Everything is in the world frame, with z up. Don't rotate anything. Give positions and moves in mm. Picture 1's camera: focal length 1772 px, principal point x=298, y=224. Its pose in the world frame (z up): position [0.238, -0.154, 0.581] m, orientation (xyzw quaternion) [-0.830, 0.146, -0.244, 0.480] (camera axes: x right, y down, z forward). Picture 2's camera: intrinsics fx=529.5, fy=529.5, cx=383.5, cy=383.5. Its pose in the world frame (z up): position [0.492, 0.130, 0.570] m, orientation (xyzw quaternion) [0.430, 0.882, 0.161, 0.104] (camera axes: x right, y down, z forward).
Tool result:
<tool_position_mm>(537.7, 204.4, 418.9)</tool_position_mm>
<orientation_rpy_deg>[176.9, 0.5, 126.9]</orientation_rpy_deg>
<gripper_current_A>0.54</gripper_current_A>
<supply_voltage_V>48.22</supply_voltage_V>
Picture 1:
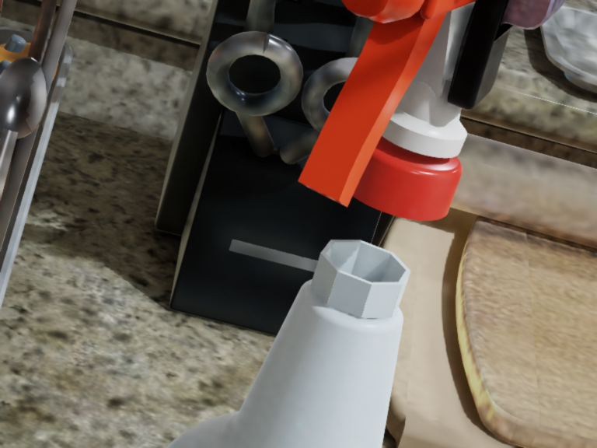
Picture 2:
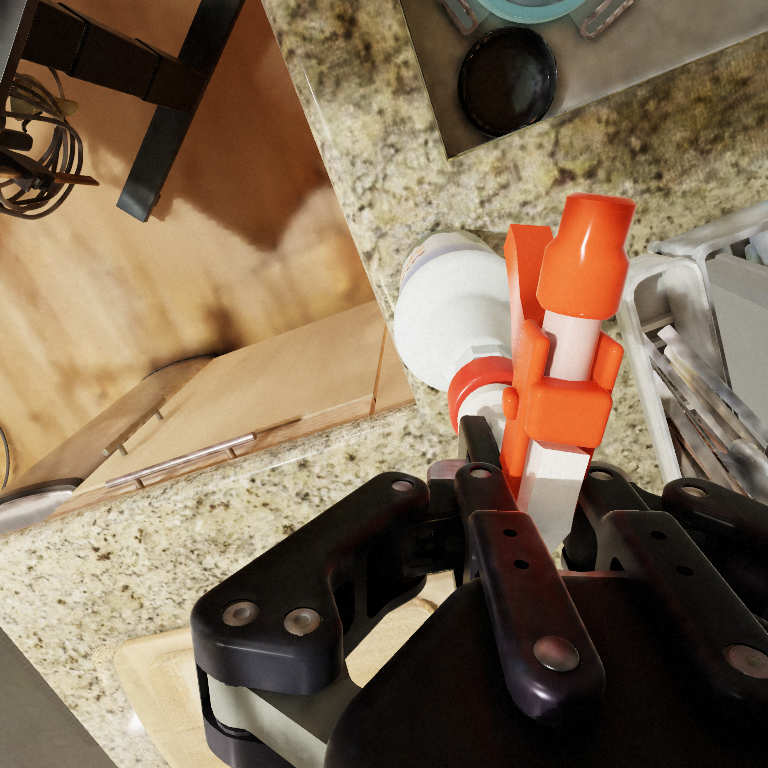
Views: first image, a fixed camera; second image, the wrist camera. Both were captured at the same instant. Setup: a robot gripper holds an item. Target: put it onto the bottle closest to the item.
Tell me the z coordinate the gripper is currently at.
418.9

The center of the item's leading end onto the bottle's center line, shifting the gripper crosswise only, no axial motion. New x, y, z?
(539.5, 208.7, 418.9)

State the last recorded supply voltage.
48.22 V
